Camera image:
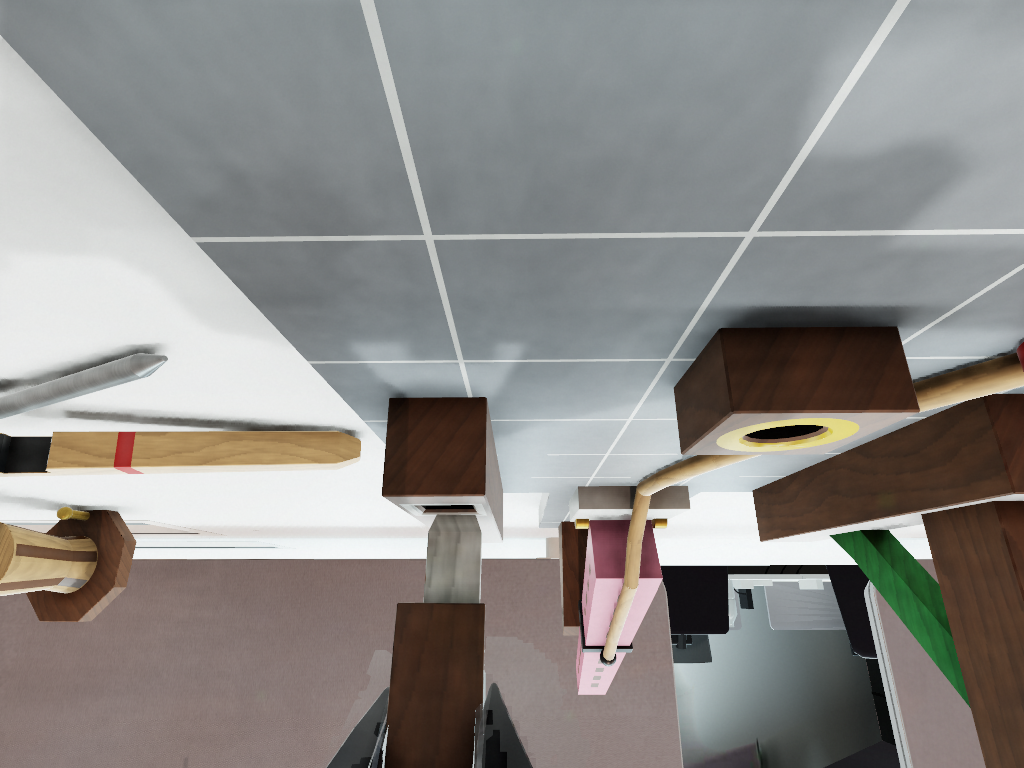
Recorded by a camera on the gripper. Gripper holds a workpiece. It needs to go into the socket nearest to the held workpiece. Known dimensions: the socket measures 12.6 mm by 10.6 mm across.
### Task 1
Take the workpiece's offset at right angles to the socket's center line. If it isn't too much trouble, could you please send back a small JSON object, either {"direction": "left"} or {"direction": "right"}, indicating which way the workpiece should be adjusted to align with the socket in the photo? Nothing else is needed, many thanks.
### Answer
{"direction": "left"}
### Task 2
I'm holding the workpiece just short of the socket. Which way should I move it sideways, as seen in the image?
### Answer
Left.
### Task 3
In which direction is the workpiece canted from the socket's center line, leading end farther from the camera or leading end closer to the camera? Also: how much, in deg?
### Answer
5 degrees farther
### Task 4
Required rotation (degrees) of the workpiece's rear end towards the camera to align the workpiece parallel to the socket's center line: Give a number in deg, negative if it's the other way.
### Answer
-5
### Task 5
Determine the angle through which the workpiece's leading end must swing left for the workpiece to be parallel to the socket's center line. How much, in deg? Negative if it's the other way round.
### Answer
1
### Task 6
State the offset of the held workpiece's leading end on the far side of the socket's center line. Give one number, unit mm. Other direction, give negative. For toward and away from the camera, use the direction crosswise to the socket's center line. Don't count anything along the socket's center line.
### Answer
-1.8
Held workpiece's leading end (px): (457, 519)
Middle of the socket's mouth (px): (446, 510)
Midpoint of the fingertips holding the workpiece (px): (441, 710)
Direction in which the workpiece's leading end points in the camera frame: [0.01, -0.90, 0.43]
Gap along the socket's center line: 2.1 mm
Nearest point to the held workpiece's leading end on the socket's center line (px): (445, 520)
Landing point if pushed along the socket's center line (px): (457, 508)
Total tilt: 5 degrees
